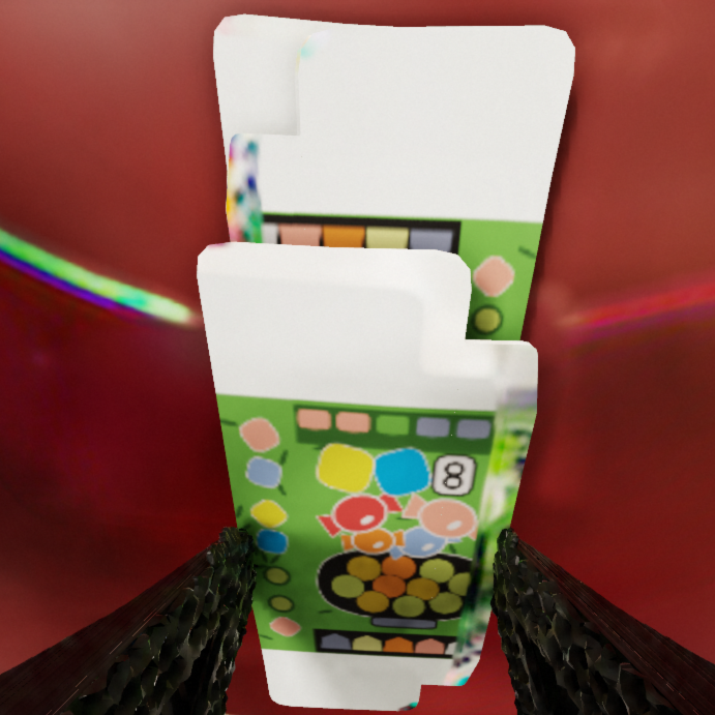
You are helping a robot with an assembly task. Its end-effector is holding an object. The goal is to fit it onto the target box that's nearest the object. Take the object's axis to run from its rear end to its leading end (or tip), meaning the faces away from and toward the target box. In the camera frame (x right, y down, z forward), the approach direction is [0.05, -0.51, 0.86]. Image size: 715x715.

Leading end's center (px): [370, 545]
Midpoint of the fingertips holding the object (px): [371, 550]
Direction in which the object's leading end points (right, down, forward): [0.04, -0.44, 0.90]
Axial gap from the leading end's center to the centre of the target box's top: 19 mm
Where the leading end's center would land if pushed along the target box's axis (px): [373, 488]

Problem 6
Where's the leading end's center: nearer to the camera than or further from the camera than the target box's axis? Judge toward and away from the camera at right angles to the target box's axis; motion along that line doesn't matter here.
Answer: Further

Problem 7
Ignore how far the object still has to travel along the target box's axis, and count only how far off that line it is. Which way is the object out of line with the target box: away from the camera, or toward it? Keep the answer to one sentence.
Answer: It is out of line away from the camera.

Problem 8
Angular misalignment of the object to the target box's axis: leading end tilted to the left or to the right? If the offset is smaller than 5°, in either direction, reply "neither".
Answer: neither

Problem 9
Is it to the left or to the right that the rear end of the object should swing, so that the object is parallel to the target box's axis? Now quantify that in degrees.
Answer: 0°

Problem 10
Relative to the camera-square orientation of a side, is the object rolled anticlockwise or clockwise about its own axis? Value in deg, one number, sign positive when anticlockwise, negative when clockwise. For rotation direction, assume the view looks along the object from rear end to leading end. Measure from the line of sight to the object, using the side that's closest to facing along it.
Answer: 0

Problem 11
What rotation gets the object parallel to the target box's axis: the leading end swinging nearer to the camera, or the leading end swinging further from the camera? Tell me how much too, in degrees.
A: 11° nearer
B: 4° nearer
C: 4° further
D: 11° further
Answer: B

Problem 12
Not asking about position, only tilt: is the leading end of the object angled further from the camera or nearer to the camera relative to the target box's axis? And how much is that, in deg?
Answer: Further, 4°

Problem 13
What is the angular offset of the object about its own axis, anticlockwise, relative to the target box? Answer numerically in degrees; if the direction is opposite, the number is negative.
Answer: 1

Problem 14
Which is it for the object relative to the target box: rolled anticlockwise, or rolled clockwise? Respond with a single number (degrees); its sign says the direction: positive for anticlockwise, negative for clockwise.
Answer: 1
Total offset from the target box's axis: 30 mm
